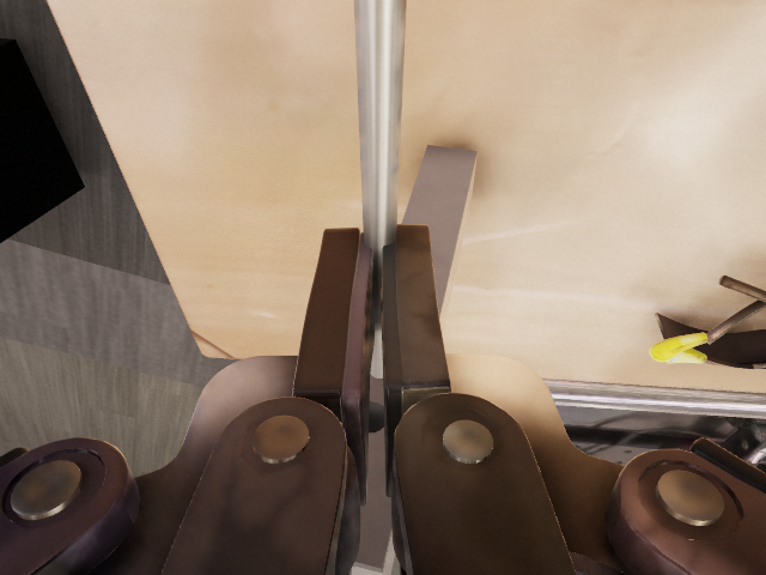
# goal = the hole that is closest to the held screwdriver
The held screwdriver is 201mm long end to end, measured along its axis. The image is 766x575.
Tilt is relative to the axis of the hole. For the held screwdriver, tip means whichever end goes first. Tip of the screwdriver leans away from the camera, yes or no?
Yes

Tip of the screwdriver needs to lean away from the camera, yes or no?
No

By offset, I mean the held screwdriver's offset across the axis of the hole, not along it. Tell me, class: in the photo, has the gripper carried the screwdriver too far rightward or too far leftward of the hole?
It has carried it too far rightward.

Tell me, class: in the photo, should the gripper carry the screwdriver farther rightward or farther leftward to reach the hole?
It should carry it farther leftward.

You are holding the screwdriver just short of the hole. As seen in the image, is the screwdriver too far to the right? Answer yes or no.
Yes
